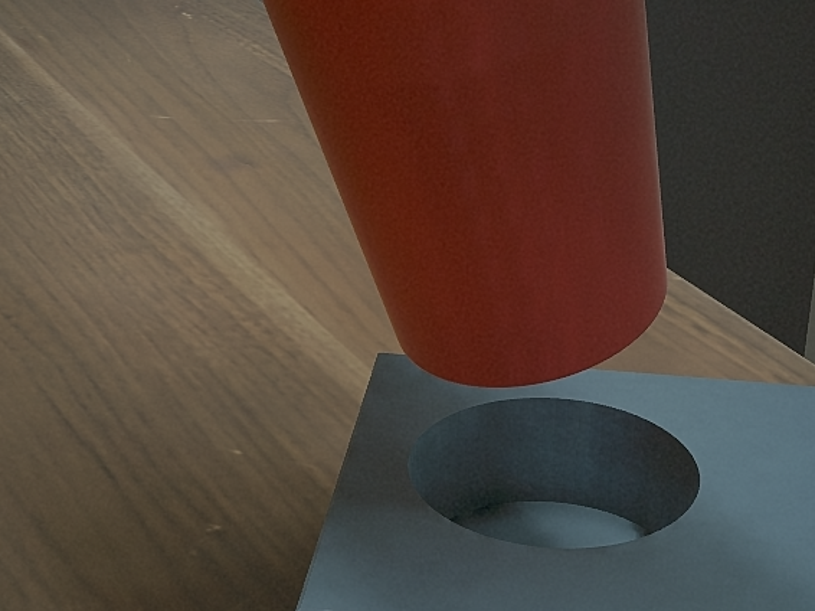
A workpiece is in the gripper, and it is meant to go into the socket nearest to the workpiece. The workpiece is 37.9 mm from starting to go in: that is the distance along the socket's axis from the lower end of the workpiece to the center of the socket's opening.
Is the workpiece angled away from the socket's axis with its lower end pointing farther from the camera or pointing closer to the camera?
farther

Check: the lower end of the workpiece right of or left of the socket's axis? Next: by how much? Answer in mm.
6 mm left

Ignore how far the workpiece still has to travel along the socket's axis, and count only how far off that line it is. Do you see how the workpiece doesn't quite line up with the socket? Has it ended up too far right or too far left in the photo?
It's ended up too far left.

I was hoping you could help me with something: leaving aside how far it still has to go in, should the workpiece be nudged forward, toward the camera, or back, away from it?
back

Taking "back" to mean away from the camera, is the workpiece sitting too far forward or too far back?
too far forward

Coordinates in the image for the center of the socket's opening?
[553, 467]

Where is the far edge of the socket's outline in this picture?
[556, 398]

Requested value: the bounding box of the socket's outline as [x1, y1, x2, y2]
[408, 397, 700, 548]

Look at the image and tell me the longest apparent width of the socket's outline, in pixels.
292

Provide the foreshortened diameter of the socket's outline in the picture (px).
149

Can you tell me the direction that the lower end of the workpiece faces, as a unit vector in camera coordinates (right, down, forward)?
[0.21, 0.79, 0.57]

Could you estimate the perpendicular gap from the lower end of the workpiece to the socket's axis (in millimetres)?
8
